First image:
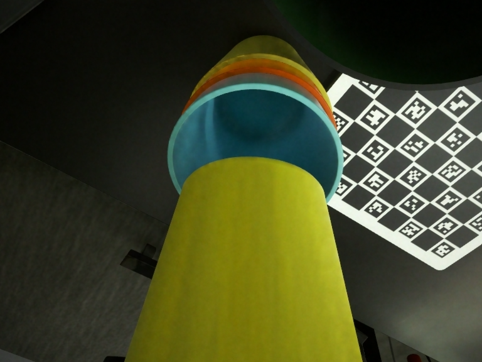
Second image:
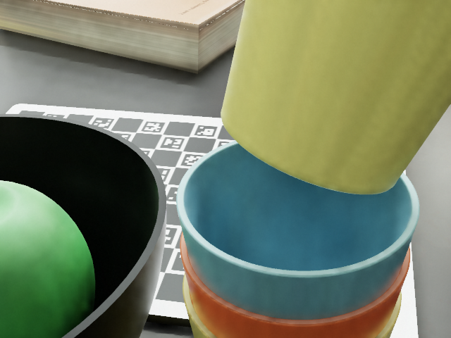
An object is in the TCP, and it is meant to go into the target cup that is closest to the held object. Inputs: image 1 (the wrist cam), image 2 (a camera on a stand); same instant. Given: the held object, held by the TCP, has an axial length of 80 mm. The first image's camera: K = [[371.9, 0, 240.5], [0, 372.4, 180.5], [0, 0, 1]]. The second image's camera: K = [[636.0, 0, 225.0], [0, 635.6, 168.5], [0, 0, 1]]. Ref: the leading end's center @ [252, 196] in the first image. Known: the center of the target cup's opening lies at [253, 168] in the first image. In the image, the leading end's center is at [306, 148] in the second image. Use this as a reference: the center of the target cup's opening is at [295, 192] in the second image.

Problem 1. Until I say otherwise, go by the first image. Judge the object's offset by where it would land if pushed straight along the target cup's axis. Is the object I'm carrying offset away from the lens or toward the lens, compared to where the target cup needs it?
It's offset away from the lens.

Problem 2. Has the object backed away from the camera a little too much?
Yes
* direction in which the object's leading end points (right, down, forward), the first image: [0.06, -0.84, 0.55]
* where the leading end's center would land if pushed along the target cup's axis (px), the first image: [254, 174]

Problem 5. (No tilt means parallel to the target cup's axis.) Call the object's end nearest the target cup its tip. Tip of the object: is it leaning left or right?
Left.
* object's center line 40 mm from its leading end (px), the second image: [358, 27]
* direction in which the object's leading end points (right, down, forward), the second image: [-0.33, 0.86, 0.40]
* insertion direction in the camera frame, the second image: [0.03, 0.83, 0.56]
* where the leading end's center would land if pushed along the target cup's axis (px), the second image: [304, 189]
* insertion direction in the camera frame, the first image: [0.08, -0.56, 0.82]

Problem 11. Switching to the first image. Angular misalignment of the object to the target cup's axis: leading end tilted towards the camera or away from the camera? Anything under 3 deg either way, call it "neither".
towards

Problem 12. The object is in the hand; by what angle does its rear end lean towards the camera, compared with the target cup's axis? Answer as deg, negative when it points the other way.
-22
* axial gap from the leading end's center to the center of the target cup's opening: 16.1 mm
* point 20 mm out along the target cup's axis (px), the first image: [251, 195]
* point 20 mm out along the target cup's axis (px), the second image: [298, 140]
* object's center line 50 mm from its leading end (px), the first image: [246, 322]

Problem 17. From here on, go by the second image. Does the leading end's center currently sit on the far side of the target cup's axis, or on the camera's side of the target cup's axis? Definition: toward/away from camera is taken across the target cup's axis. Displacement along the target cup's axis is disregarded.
far side

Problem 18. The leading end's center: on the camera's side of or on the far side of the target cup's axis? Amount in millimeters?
far side, 1.9 mm
